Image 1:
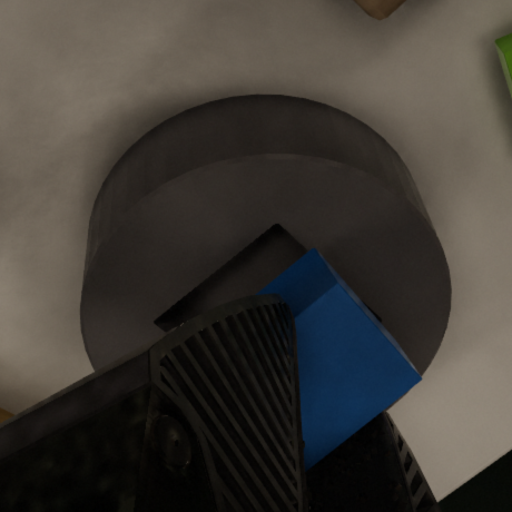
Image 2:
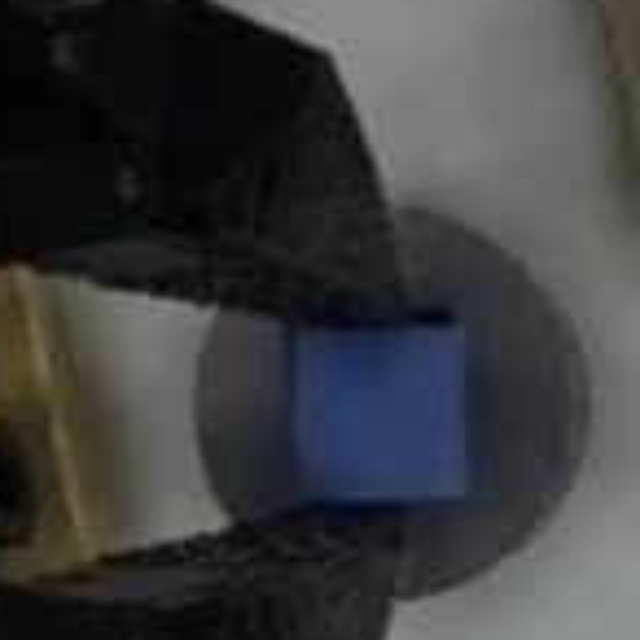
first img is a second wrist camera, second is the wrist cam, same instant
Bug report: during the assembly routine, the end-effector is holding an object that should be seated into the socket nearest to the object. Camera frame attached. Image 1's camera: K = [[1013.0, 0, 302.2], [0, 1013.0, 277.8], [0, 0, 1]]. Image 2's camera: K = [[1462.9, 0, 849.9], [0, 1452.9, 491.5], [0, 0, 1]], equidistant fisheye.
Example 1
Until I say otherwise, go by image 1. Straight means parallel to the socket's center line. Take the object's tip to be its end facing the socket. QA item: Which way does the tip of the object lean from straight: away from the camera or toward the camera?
The tip leans 4.9° away from the camera.

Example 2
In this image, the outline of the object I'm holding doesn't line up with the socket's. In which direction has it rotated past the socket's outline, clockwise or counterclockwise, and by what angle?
Clockwise, 5.5°.

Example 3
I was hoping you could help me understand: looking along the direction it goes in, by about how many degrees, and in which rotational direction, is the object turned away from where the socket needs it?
5.5° clockwise

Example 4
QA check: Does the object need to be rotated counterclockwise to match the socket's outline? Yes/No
Yes

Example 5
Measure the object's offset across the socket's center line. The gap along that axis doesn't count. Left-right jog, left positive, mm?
3.9 mm

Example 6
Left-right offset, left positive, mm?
-3.9 mm

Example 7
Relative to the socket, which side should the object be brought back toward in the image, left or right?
Left

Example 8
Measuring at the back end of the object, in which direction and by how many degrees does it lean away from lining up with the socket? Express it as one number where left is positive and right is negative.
-10.4°
